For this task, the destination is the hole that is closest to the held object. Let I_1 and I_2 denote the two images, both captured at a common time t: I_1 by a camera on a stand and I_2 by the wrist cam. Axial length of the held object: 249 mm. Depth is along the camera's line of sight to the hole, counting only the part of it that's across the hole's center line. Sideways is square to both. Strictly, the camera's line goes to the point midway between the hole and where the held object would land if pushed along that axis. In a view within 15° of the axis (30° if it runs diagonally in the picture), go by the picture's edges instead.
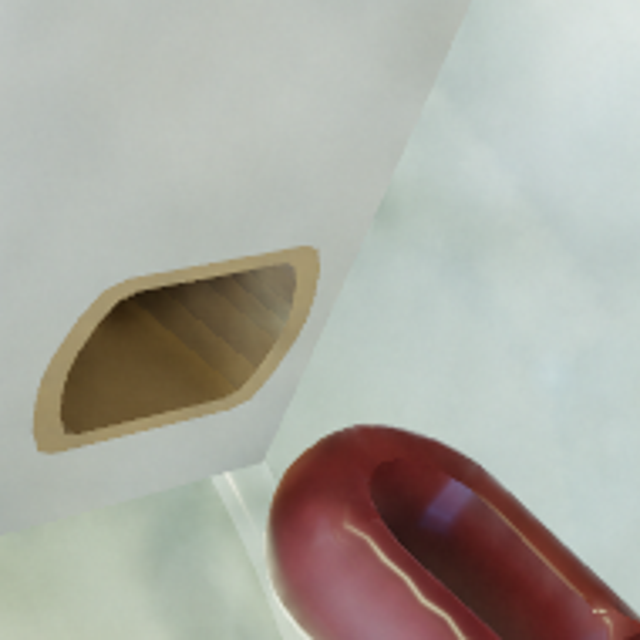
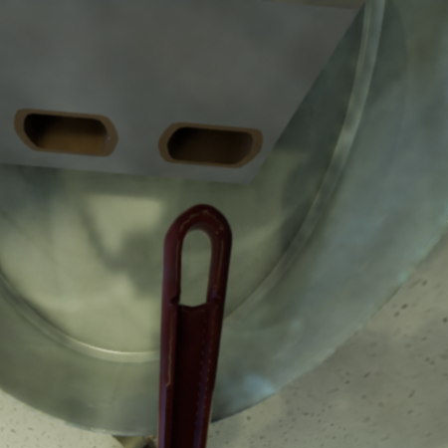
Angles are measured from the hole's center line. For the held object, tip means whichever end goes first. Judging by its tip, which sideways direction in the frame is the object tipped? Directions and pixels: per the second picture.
Left
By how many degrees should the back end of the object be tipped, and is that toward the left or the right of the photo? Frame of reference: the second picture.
4°, toward the left.
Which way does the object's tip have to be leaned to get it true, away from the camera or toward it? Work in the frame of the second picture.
Away
